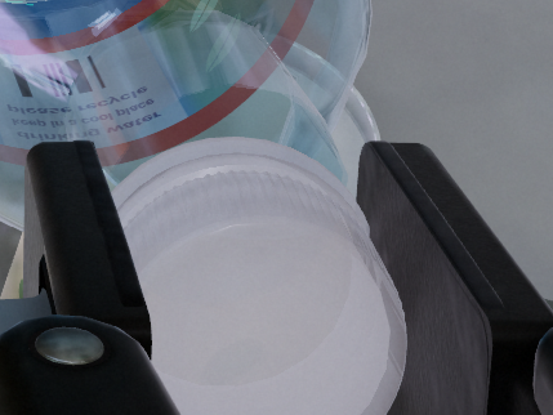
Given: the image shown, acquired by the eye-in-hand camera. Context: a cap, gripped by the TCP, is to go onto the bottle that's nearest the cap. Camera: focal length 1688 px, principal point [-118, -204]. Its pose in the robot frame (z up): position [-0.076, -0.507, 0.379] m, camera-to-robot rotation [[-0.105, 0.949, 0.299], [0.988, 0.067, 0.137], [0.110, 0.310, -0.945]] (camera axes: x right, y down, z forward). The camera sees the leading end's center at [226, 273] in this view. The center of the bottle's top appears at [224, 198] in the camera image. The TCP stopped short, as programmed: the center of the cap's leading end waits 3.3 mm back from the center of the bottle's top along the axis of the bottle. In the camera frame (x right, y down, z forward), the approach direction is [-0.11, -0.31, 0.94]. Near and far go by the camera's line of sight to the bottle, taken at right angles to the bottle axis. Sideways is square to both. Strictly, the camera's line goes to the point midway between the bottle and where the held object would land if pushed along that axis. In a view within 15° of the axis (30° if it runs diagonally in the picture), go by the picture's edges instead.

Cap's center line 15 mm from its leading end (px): [258, 357]
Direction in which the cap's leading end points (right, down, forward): [0.01, -0.21, 0.98]
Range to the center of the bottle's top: 17.2 cm
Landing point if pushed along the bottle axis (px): [216, 254]
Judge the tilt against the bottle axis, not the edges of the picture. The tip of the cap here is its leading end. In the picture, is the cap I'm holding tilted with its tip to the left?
No
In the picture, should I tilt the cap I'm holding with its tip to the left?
Yes
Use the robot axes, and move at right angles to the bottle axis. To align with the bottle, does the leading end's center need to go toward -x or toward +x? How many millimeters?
-x, 6.2 mm
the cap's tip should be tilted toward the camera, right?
yes
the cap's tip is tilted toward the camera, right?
no
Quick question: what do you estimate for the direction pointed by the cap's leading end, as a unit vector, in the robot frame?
[0.09, 0.13, -0.99]
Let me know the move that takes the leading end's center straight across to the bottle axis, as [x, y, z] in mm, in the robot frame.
[-6.2, -0.3, 0.0]
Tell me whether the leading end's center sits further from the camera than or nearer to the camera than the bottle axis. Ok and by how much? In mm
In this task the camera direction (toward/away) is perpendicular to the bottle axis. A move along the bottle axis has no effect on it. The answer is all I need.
Further, 5.3 mm
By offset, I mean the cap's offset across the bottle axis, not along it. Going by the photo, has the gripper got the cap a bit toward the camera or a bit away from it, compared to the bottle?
A bit away from the camera, 5.3 mm.
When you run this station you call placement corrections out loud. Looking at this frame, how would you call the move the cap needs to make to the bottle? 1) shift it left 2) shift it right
2
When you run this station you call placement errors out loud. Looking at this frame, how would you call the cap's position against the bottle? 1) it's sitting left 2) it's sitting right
1
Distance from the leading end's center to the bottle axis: 6.3 mm
